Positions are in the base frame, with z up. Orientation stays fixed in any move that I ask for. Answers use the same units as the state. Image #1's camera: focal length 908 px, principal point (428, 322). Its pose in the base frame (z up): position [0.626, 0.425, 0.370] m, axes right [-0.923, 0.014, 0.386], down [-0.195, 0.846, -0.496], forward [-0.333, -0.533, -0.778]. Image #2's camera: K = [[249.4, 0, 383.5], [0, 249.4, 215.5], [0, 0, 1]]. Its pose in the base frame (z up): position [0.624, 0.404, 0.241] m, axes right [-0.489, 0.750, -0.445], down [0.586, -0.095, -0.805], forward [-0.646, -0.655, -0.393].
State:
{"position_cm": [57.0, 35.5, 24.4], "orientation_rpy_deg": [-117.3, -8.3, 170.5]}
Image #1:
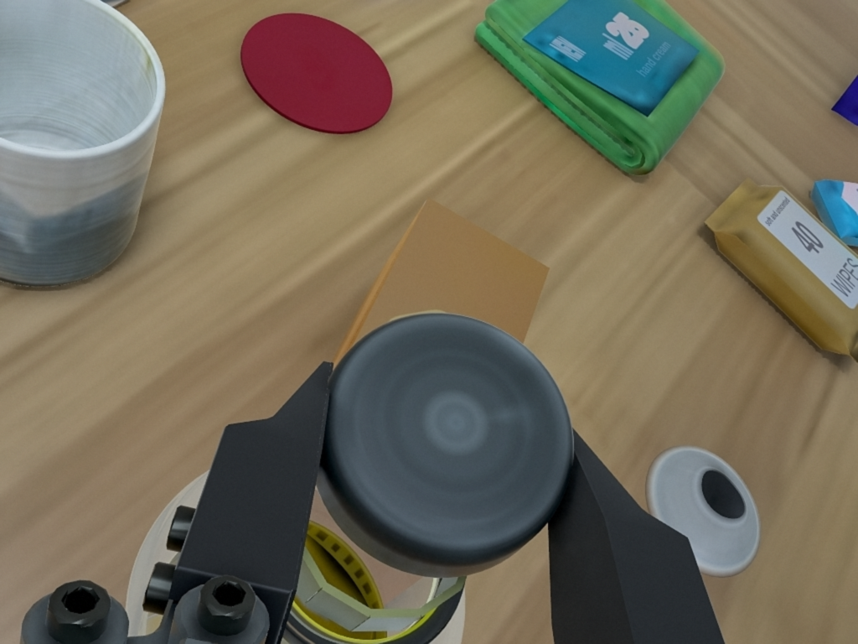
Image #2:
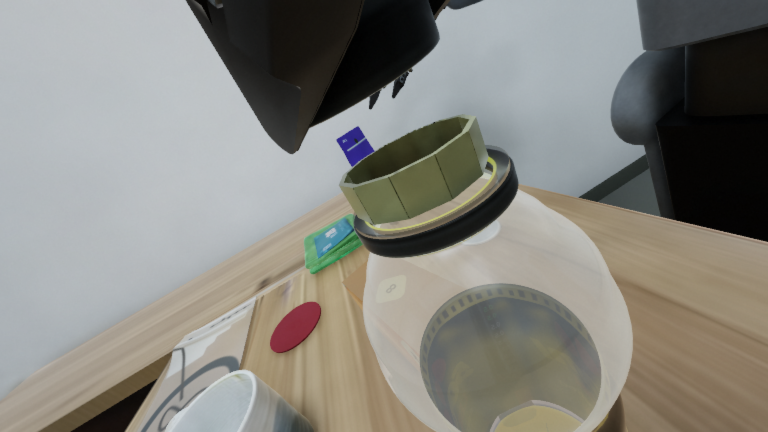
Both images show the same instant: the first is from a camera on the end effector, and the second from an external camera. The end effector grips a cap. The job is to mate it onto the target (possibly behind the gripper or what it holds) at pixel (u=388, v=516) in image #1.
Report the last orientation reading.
[-117.3, -8.3, 170.5]

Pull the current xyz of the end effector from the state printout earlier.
[57.0, 35.5, 24.4]
